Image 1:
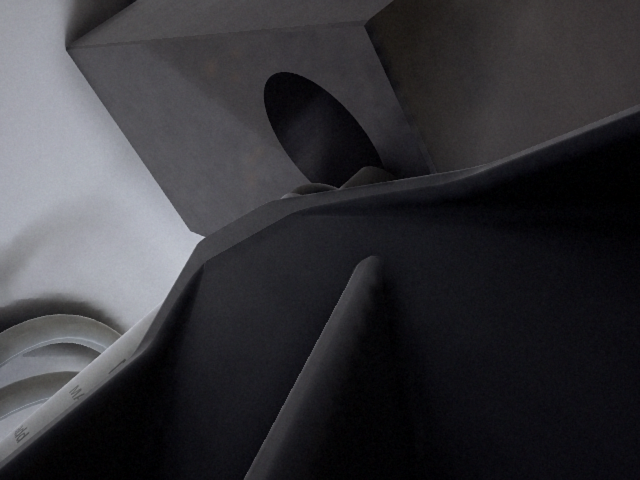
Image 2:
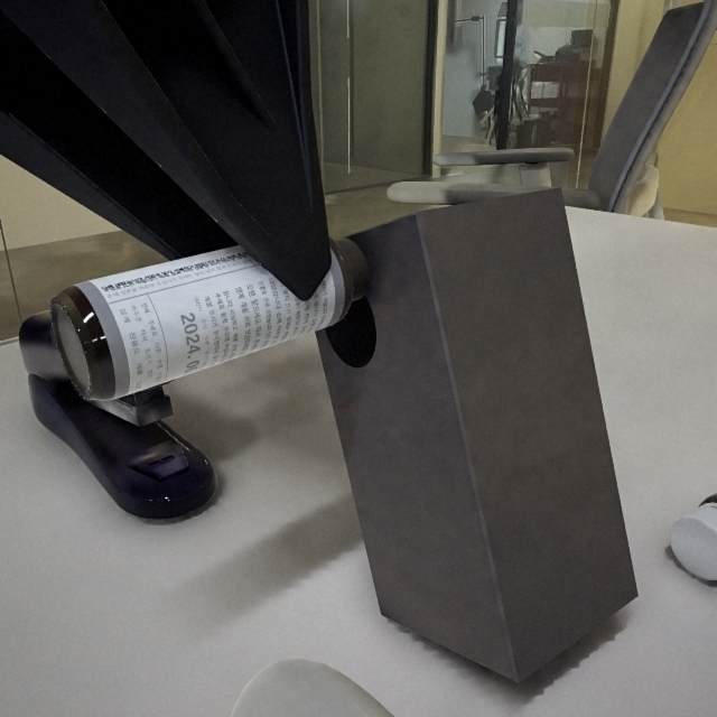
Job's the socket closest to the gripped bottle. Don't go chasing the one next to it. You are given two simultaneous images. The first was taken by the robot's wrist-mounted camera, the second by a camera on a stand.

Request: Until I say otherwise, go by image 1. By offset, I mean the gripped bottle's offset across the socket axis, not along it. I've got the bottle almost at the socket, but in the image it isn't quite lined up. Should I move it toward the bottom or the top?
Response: top
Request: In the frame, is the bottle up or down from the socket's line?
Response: It's down from the line in the frame.
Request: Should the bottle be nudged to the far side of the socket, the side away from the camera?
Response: Yes
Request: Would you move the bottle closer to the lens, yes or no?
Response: No
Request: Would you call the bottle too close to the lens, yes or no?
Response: Yes
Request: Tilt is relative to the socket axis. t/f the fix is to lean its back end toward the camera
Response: true
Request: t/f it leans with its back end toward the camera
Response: false
